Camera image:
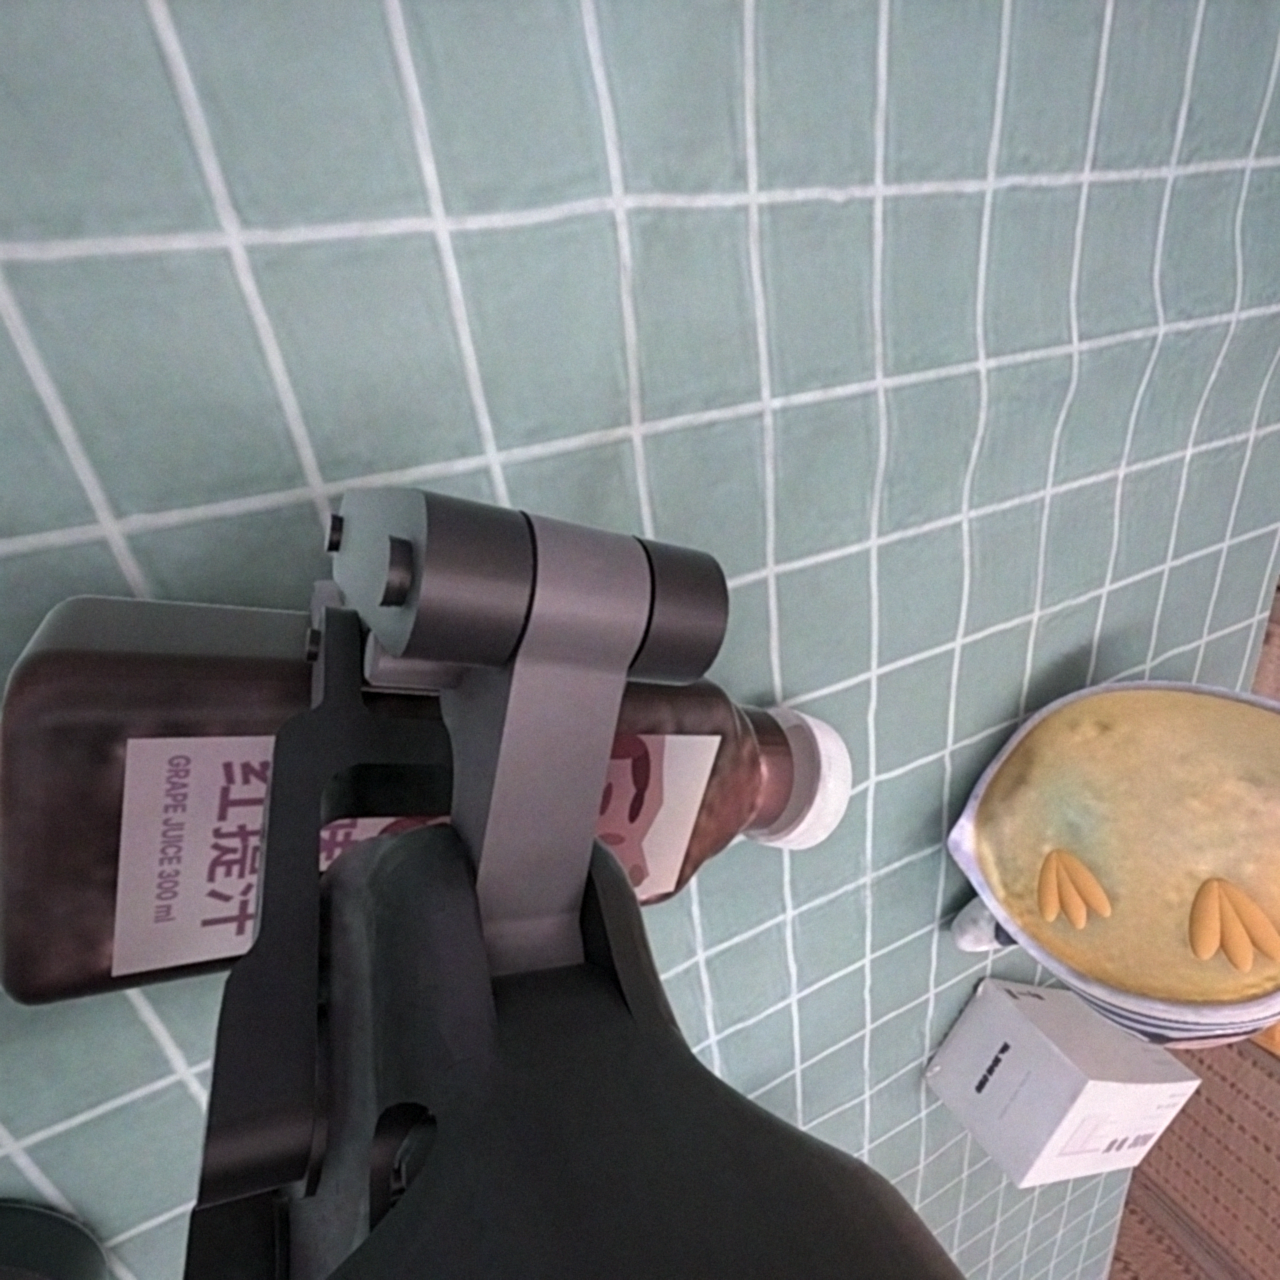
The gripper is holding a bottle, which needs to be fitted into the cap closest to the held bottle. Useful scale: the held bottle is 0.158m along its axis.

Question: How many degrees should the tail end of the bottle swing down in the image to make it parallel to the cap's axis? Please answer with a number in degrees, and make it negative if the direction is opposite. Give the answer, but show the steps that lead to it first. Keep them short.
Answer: Leading end at (748, 767)
50 mm back along its center line: (602, 772)
If it were straight, that would be at (605, 726)
The difference has a component of 45.4 px down in the image
At about 4.0 px/mm, that's 45.4 / 4.0 = 11.4 mm
Its tail end leans asin(11.4 / 50) = 13° that way, so its leading end points up in the image
So: -13
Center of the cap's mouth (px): (768, 773)
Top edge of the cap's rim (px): (783, 714)
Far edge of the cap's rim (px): (729, 762)
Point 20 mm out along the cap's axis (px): (717, 759)
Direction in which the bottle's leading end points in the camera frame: [0.83, 0.08, 0.56]
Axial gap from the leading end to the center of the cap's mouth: 8.3 mm
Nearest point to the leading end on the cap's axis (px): (748, 767)
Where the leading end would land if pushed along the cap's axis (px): (769, 773)
